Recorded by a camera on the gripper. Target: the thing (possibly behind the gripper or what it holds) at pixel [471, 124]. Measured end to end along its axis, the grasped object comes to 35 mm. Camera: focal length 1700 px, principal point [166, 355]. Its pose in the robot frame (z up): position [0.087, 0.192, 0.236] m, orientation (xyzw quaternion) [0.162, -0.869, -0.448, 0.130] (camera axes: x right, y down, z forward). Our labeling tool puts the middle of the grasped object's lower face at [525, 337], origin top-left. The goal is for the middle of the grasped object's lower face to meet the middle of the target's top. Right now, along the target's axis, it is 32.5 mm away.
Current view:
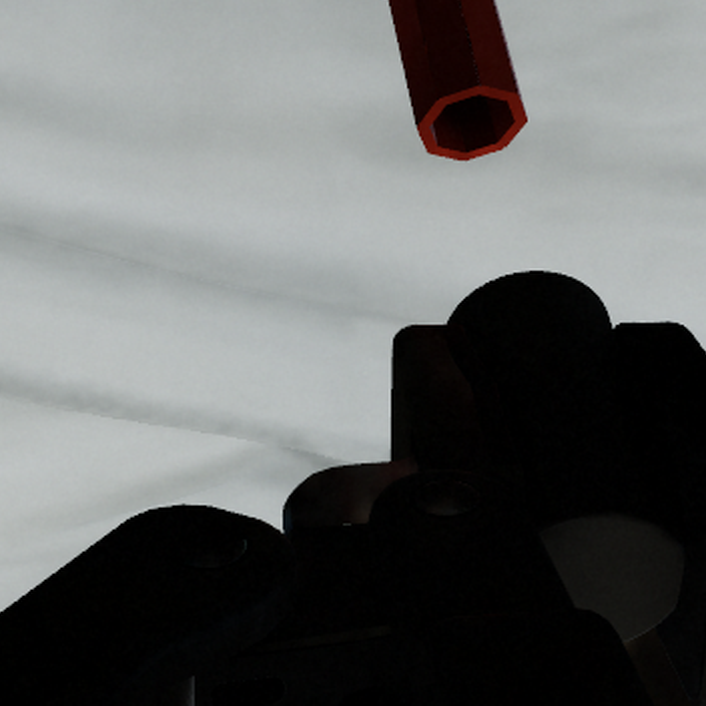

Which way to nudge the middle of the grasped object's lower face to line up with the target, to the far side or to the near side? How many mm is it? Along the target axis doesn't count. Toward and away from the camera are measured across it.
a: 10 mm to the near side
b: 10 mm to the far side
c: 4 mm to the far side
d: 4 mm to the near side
c
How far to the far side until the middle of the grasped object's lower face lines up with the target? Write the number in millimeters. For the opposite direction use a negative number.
4
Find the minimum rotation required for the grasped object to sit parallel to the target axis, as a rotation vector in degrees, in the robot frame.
[-14, -12, 0]
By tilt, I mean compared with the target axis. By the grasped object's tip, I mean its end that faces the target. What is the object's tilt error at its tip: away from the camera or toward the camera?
The tip is off by 18° away from the camera.
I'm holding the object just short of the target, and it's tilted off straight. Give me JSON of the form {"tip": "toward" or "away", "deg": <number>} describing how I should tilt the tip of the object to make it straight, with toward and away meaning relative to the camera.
{"tip": "toward", "deg": 18}
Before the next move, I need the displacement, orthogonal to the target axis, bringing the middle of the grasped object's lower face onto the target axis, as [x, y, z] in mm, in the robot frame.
[-2.7, 3.3, 0.0]
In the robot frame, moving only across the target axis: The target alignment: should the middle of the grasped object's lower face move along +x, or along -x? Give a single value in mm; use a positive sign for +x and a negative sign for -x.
-3
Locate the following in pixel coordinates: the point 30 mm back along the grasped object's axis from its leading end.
[579, 546]
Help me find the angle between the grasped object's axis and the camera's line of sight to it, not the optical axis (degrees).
39°
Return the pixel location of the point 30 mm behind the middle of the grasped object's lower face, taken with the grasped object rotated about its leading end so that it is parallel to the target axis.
[591, 605]
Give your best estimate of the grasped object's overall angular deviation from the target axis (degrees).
18°
